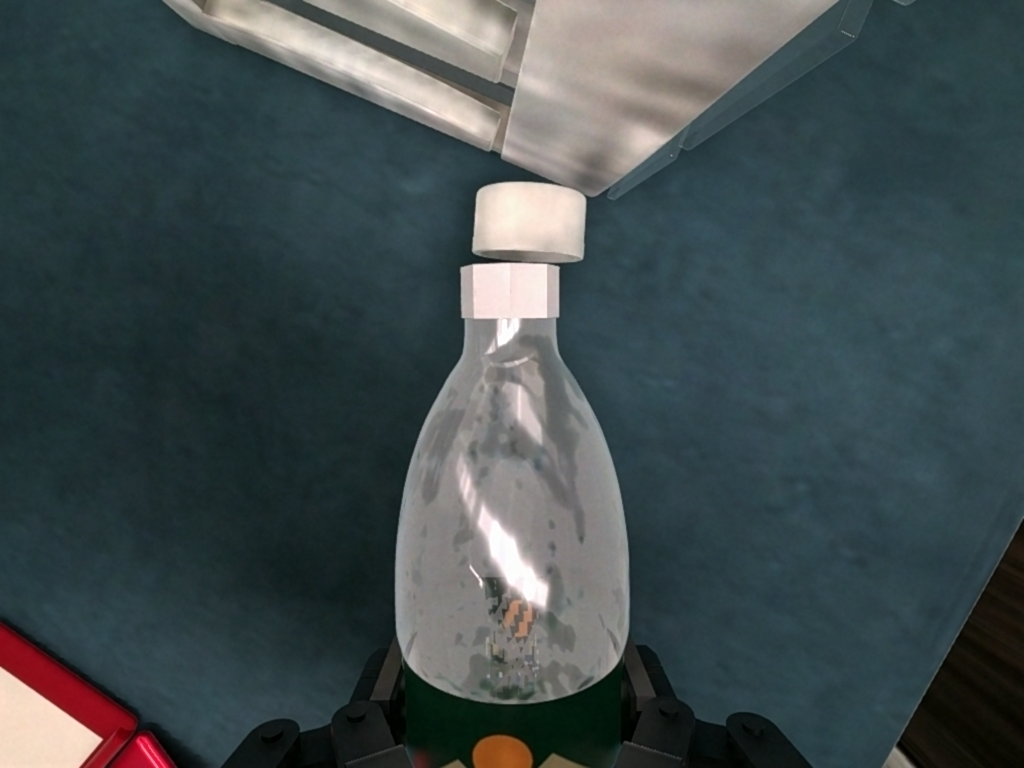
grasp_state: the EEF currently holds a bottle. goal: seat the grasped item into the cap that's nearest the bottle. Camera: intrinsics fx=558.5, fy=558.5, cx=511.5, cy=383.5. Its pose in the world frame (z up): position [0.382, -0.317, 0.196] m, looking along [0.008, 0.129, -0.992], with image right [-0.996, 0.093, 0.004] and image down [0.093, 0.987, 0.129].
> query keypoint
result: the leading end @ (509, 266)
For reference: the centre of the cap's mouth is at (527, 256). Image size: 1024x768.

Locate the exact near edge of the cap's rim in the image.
(528, 250)
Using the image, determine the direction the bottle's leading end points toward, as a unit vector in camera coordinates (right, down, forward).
[-0.01, -0.99, -0.14]
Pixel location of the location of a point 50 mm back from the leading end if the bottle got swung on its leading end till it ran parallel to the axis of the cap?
(499, 446)
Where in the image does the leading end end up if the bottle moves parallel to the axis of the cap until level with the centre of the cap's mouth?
(510, 251)
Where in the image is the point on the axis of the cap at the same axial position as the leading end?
(526, 270)
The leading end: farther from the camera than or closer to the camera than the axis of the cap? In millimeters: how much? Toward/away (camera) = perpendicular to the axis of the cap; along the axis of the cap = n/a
Hard to tell from this view: probably between 15 mm closer and 3 mm closer. A closer look or another angle would help.
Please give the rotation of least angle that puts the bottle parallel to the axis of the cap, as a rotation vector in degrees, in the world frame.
[1, 0, -4]
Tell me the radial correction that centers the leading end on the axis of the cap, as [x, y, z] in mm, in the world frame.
[-4.8, 0.8, -10.4]
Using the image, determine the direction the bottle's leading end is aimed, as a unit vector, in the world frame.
[-0.09, -1.00, 0.01]
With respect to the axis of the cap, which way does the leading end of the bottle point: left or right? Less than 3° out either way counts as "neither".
Left
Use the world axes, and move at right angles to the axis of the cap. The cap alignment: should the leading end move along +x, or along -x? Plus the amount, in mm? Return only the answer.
-x, 5 mm
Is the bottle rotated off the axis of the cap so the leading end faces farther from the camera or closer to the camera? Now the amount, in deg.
Closer, 1°
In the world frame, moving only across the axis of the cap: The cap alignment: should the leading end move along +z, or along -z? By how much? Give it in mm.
Can't tell exactly from this view: somewhere between 14 mm -z and 2 mm -z. A closer look or another angle would help.
